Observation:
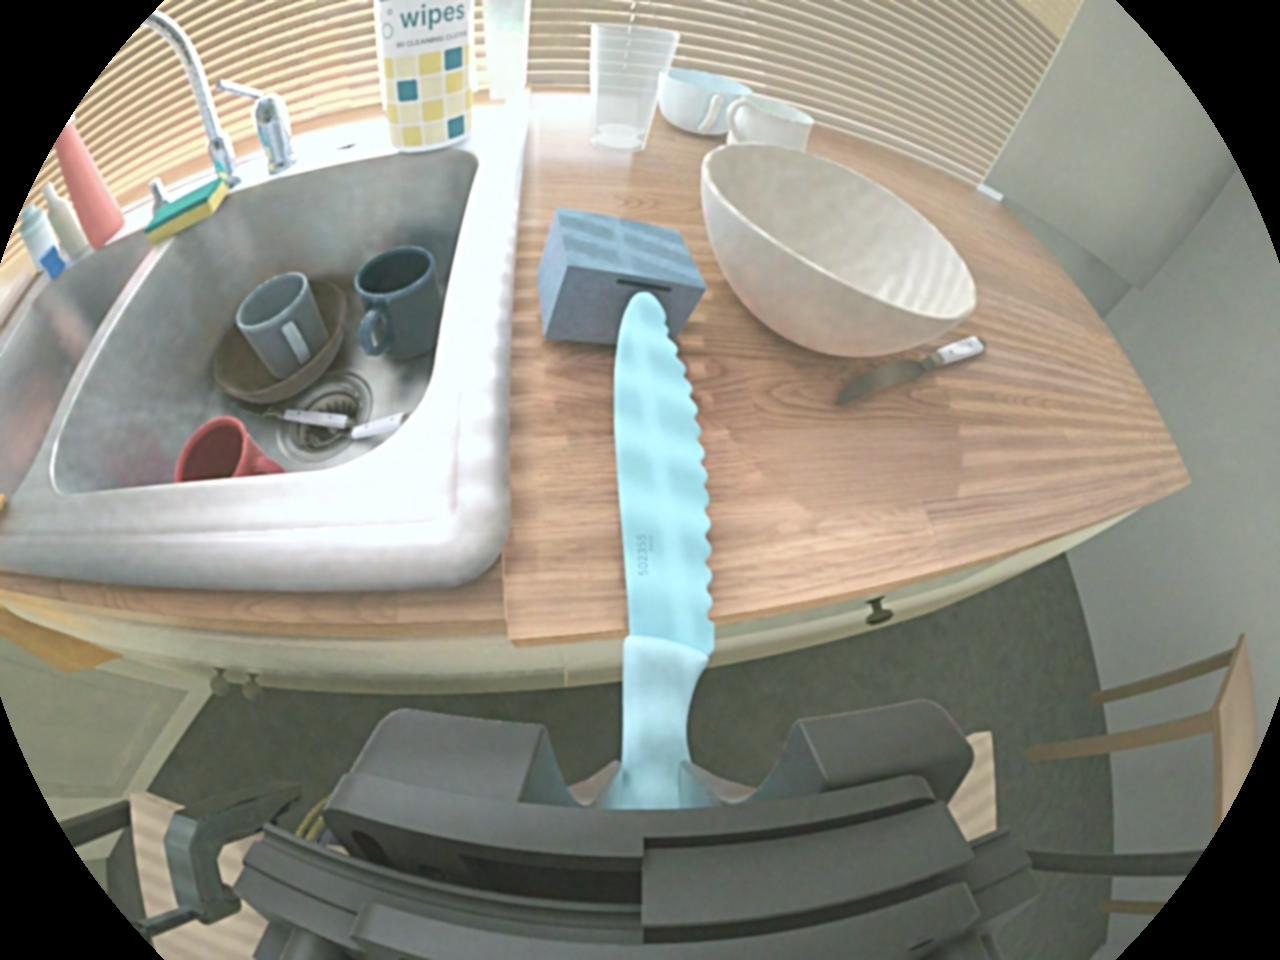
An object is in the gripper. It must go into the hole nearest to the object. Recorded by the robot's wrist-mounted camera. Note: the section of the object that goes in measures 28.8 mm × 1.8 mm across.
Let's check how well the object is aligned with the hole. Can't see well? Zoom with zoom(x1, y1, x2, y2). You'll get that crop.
zoom(570, 220, 840, 490)
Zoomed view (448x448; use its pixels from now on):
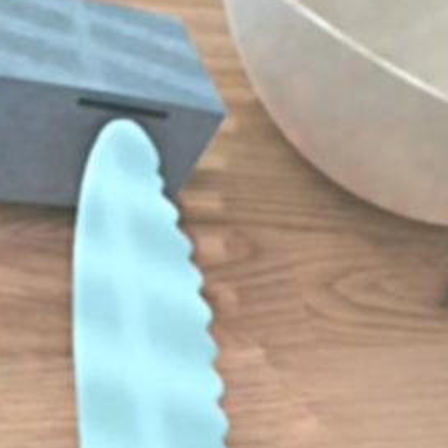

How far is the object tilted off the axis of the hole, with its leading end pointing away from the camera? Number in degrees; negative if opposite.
-2

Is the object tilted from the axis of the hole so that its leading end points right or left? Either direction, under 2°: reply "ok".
Right

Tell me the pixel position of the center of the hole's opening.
[124, 108]

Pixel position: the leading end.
[126, 121]

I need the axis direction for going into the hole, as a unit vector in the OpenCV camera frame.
[-0.21, -0.88, 0.43]

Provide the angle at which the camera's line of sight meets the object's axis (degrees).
46°

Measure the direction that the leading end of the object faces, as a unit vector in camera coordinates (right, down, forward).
[-0.02, -0.93, 0.36]

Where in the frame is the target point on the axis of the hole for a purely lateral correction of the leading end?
[128, 120]

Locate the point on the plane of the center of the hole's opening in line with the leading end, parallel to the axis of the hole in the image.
[122, 109]

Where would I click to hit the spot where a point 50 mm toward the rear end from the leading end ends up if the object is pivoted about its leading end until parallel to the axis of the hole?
[170, 246]
